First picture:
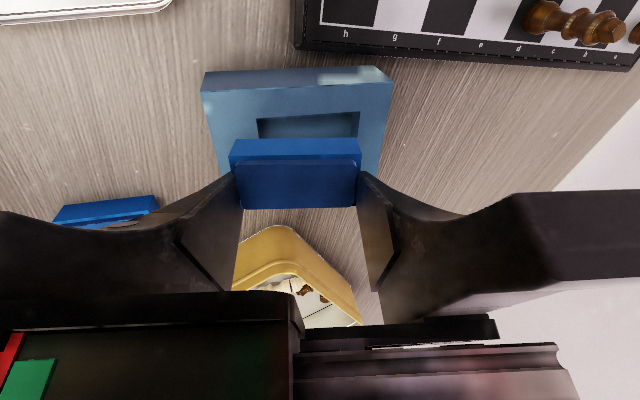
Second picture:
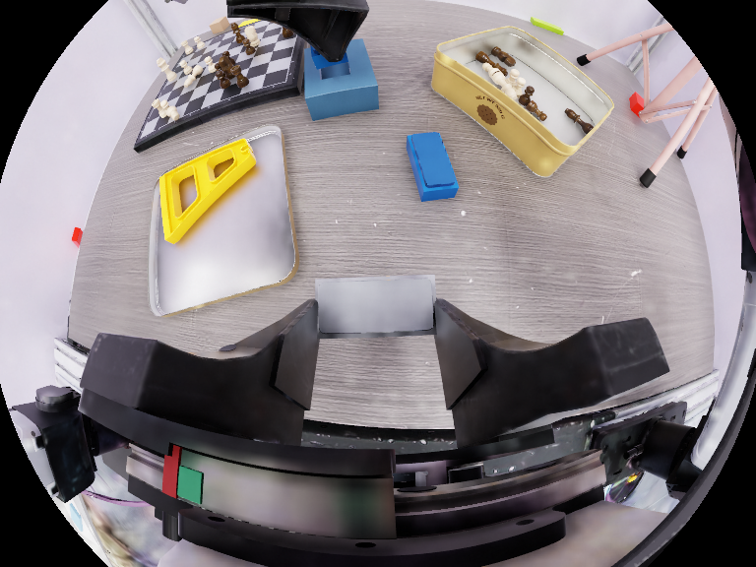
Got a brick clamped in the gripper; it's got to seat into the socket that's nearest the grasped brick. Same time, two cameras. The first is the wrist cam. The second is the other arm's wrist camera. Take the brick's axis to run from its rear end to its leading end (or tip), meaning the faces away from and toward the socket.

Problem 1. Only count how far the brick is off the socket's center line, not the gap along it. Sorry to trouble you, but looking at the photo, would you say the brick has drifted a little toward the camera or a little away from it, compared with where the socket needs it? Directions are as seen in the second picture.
toward
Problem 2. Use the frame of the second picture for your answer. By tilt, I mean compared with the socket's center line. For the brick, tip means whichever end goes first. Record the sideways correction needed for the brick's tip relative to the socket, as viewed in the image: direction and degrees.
Left, 4°
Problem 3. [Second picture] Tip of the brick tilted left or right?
Right
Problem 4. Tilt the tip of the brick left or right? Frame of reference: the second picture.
Left
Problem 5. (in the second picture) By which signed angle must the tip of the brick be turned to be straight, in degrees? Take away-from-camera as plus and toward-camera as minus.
-10°
